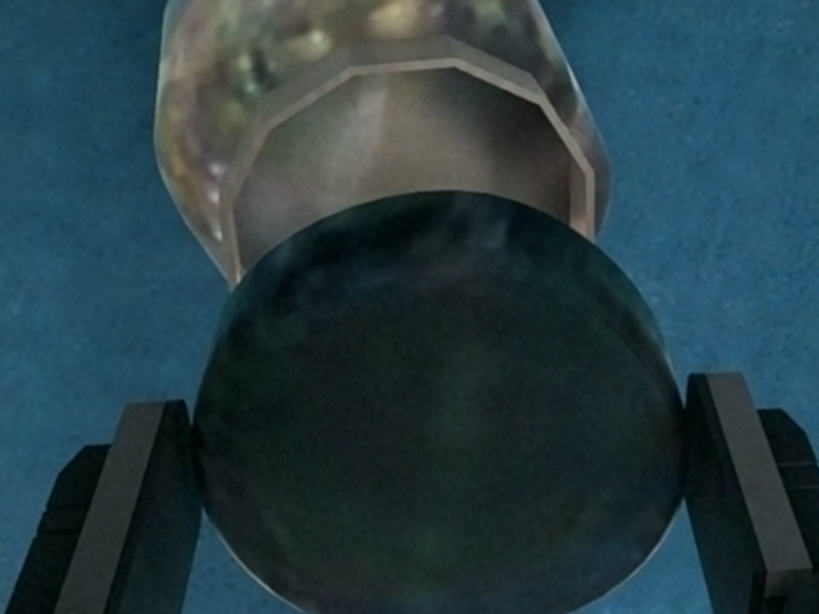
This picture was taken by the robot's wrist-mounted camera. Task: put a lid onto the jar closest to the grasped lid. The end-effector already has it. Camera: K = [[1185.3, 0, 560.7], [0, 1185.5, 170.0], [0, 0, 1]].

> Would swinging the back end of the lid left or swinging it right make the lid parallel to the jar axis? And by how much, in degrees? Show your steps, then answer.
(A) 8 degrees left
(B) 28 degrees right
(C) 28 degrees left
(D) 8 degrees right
Leading end at [447, 399]
10 mm back along its center line: [448, 447]
If it were straight, that would be at [458, 443]
The difference has a component of 10.6 px left
At about 7.58 px/mm, that's 10.6 / 7.58 = 1.4 mm
Its back end leans asin(1.4 / 10) = 8° that way, so its leading end points right
Final answer: D

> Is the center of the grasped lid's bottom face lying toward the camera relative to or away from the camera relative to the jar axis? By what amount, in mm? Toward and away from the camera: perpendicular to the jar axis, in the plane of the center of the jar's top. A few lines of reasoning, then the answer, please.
Leading end at [447, 399], jar at [414, 236]
Gap along the axis ≈ 32.4 mm
Pushed straight on, it lands at [418, 284]
Its miss has a component of 46.6 px away from the camera
Scale that way ≈ 5.32 px/mm
Offset = 46.6 / 5.32 = 8.8 mm
Final answer: 8.8 mm away

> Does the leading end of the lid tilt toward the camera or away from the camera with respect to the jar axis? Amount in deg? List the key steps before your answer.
If it were straight, the lid would be seen about 37° from end-on
It's seen about 39° from end-on
Its back end leans 39 - 37 = 2° away from the camera, so its leading end points toward the camera
Final answer: 2 degrees toward
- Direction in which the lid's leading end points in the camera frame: [-0.10, -0.48, 0.87]
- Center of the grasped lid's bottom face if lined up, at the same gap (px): [443, 346]
